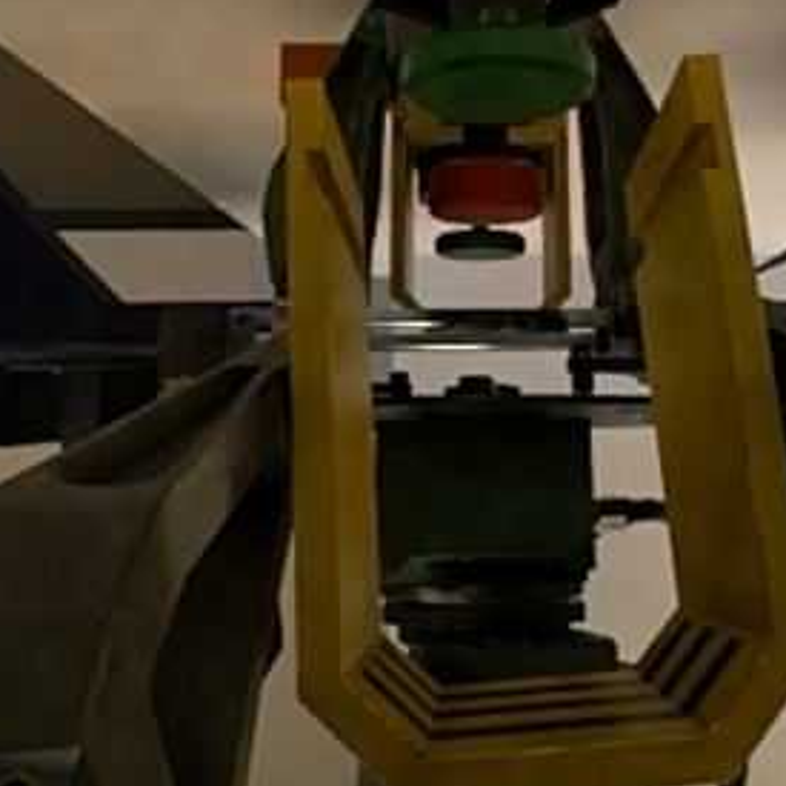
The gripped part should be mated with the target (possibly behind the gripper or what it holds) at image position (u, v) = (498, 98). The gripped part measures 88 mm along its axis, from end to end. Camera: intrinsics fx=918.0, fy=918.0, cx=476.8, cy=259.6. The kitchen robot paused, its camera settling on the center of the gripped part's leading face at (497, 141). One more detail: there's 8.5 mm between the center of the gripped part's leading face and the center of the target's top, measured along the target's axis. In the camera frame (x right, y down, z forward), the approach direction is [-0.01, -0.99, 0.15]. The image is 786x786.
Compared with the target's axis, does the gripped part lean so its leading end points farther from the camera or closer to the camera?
farther

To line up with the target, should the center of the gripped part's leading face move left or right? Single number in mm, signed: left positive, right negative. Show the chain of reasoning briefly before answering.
Leading end at (497, 141), target at (498, 98)
Gap along the axis ≈ 8.5 mm
Pushed straight on, it lands at (497, 90)
Its miss has a component of 1.1 px left
Scale that way ≈ 6.09 px/mm
Offset = 1.1 / 6.09 = 0.2 mm
=> -0.2

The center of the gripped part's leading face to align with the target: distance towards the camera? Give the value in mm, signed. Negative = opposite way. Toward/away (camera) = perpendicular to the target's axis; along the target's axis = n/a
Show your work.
Leading end at (497, 141), target at (498, 98)
Gap along the axis ≈ 8.5 mm
Pushed straight on, it lands at (497, 90)
Its miss has a component of 7.6 px closer to the camera
Scale that way ≈ 1.98 px/mm
Offset = 7.6 / 1.98 = 3.8 mm
=> -3.8

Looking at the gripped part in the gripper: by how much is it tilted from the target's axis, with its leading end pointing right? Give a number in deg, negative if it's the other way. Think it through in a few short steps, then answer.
Leading end at (497, 141)
50 mm back along its center line: (526, 457)
If it were straight, that would be at (501, 458)
The difference has a component of 24.3 px right
At about 6.71 px/mm, that's 24.3 / 6.71 = 3.6 mm
Its rear end leans asin(3.6 / 50) = 4° that way, so its leading end points left
=> -4
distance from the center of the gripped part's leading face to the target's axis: 3.8 mm
